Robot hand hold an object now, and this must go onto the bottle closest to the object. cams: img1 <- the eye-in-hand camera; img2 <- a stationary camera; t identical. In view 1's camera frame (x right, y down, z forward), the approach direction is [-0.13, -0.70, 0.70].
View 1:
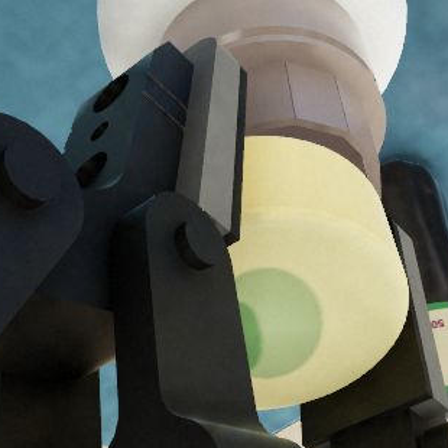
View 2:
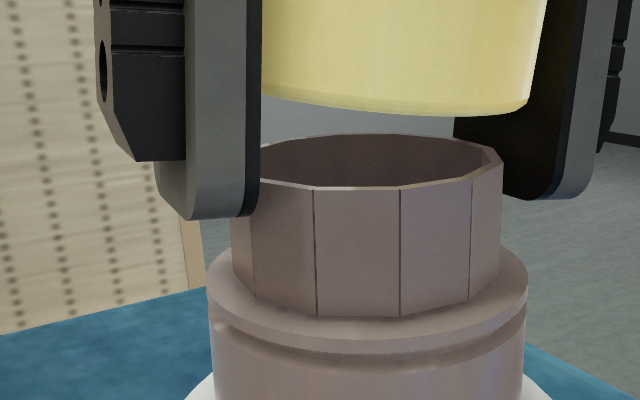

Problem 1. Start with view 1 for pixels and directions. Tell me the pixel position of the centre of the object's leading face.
[257, 238]

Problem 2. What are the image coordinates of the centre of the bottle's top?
[280, 198]

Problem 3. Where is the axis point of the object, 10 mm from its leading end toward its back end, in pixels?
[262, 284]

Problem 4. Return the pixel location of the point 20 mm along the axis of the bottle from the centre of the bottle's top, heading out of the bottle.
[294, 298]

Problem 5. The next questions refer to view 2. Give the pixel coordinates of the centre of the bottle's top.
[363, 155]

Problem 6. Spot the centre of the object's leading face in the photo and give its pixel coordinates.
[367, 88]

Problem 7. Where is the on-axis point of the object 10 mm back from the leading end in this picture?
[376, 8]

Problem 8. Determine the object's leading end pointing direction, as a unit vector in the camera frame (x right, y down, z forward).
[-0.09, 0.95, 0.30]

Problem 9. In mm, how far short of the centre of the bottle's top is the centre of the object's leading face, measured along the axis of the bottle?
8.0 mm

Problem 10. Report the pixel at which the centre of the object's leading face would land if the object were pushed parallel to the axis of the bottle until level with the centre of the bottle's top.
[368, 148]

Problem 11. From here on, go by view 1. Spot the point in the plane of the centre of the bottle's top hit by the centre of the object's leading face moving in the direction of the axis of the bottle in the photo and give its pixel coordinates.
[253, 200]

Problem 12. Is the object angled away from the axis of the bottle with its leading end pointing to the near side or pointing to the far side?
Far side

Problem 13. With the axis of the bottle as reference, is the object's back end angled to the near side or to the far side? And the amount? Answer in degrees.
7 deg to the near side
